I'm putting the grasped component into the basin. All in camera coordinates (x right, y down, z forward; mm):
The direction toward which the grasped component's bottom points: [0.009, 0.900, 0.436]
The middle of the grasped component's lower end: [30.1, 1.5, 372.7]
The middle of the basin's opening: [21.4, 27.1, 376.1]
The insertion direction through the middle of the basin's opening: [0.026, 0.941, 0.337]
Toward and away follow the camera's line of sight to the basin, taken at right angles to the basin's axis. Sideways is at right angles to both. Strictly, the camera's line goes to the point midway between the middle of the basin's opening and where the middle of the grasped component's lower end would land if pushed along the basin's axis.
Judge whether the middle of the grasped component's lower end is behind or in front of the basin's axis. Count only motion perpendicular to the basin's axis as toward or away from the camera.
Behind
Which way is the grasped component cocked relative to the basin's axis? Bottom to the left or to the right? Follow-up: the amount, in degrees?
Left, 1 degree
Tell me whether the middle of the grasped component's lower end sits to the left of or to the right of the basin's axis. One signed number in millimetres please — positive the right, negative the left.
9.0
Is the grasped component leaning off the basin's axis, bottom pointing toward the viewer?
No
